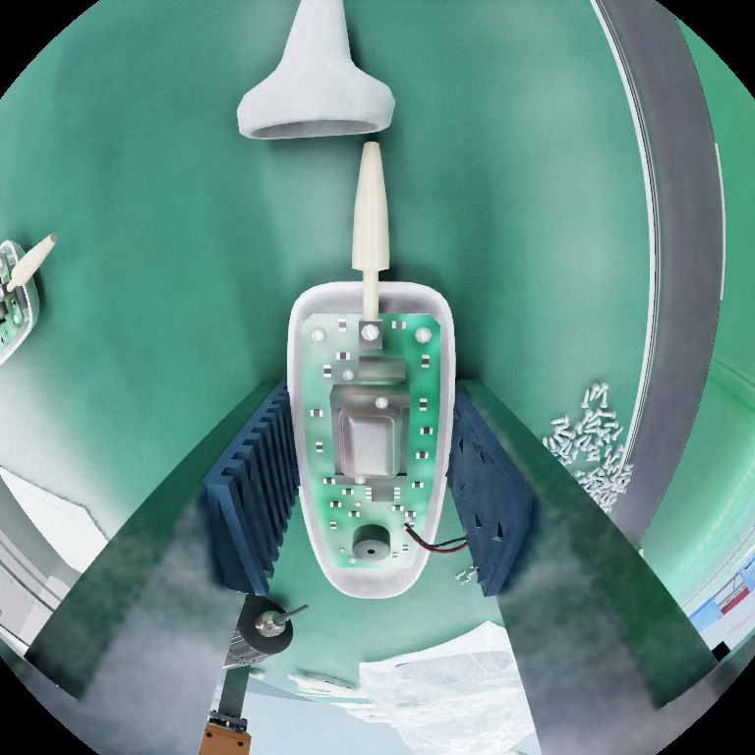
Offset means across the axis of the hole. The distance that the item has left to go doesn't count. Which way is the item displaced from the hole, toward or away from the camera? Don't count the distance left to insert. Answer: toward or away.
away
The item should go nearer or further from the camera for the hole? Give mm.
Nearer, 5.6 mm.
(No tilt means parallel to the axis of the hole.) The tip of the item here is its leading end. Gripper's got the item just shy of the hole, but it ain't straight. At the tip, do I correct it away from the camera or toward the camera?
Toward
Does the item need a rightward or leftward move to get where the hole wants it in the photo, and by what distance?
Leftward, 10.5 mm
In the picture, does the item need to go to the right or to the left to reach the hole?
It needs to go to the left.
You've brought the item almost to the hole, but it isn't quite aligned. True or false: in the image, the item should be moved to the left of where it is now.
True
